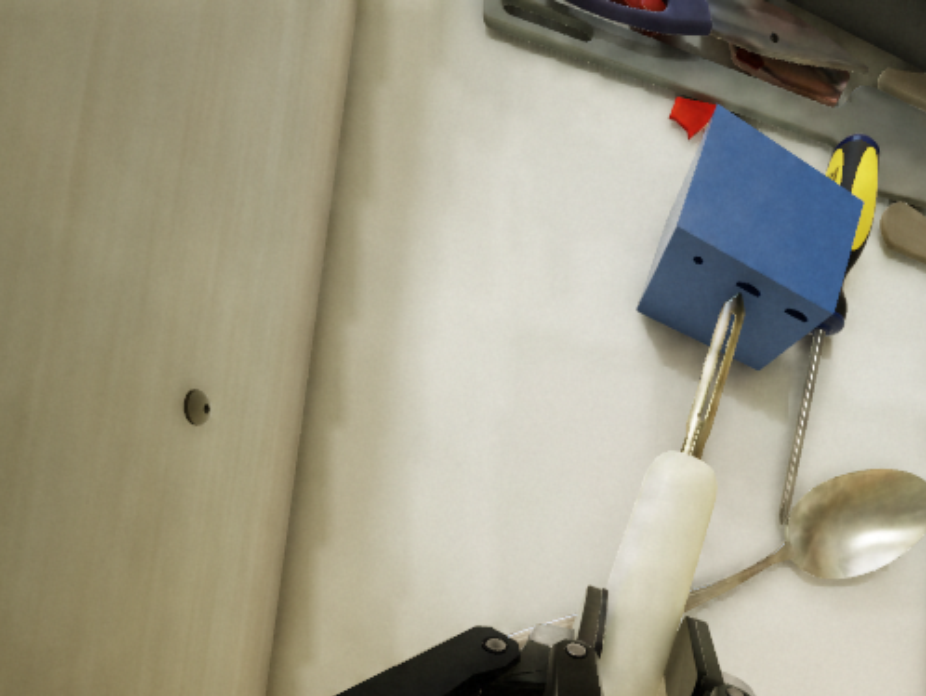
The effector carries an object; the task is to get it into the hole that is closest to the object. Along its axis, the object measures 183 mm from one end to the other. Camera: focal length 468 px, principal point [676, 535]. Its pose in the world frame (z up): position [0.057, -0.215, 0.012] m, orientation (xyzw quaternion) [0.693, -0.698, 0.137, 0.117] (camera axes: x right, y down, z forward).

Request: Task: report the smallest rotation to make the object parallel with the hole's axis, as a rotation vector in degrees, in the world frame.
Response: [0, 1, 0]
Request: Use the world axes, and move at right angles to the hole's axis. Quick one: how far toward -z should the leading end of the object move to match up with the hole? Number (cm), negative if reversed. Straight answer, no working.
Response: -0.2
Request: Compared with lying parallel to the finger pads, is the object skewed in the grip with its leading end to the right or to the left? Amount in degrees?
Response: 1° left
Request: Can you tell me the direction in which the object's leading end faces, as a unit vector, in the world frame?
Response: [0.95, -0.32, 0.02]
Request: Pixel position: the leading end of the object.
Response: [740, 293]
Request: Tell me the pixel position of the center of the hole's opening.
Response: [749, 288]
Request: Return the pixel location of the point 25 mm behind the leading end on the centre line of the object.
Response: [721, 350]
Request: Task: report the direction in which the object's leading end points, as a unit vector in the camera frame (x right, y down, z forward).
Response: [0.30, -0.95, 0.13]
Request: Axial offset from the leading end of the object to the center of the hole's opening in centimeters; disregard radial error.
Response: 0.2 cm
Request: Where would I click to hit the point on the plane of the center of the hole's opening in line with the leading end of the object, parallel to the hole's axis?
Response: [741, 288]
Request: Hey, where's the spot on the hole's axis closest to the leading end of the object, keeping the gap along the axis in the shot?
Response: [748, 292]
